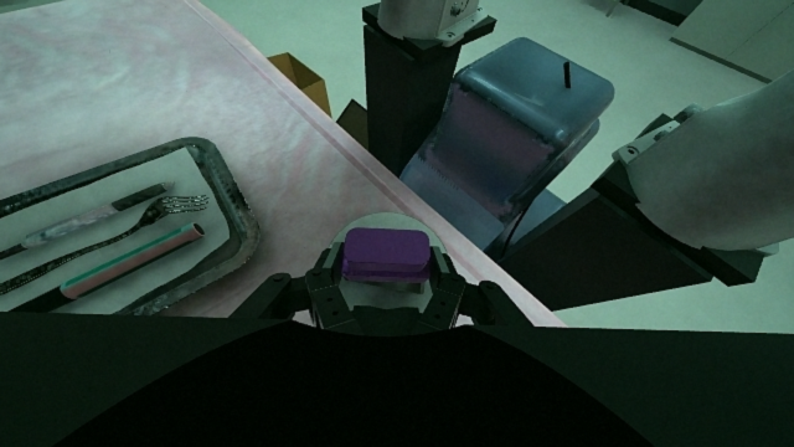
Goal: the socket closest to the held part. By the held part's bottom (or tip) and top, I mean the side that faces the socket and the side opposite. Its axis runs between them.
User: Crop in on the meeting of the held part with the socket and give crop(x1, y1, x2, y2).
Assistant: crop(290, 170, 460, 340)
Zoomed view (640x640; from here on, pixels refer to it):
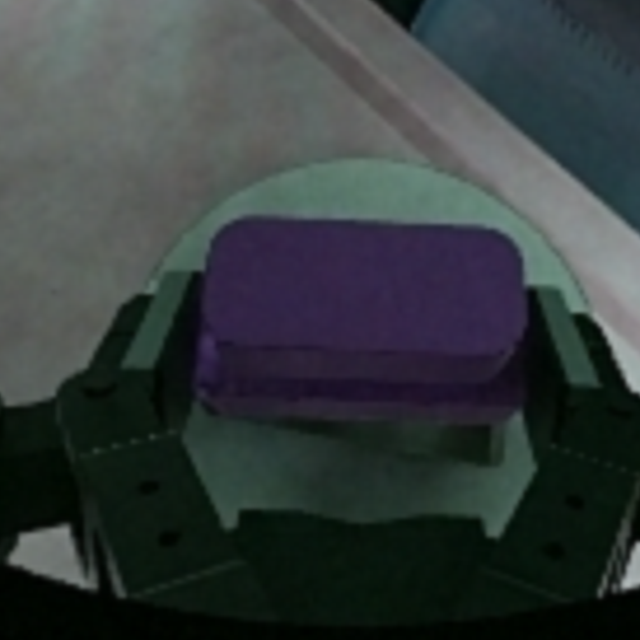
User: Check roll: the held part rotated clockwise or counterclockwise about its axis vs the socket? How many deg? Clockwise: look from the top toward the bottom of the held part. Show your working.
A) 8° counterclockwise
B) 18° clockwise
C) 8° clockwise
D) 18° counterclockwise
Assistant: Across its bottom, its midline runs from (211, 339) to (508, 351)
Matched to the socket, that would run from (215, 319) to (507, 372)
So it's rolled about 8° counterclockwise
=> A
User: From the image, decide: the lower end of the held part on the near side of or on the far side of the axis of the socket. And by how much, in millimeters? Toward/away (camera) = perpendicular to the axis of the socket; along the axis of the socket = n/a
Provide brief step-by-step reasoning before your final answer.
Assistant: Bottom at (361, 345), socket at (367, 368)
Gap along the axis ≈ 10.3 mm
Pushed straight in, it lands at (359, 360)
Its miss has a component of 7.5 px to the far side
Scale that way ≈ 4.38 px/mm
Offset = 7.5 / 4.38 = 1.7 mm
=> 1.7 mm to the far side
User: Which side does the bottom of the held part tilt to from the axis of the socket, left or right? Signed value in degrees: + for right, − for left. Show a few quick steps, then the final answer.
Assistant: Bottom at (361, 345)
30 mm back along its center line: (365, 299)
If it were straight, that would be at (366, 294)
The difference has a component of 0.5 px left
At about 5.48 px/mm, that's 0.5 / 5.48 = 0.1 mm
Its top leans asin(0.1 / 30) = 0° that way
=> 0
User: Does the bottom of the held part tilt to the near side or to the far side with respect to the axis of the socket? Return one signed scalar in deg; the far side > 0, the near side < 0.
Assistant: +2
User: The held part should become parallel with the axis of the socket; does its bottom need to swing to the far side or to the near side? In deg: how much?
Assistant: 2° to the near side
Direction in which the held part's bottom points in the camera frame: [-0.07, 0.43, 0.90]
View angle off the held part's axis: 16°
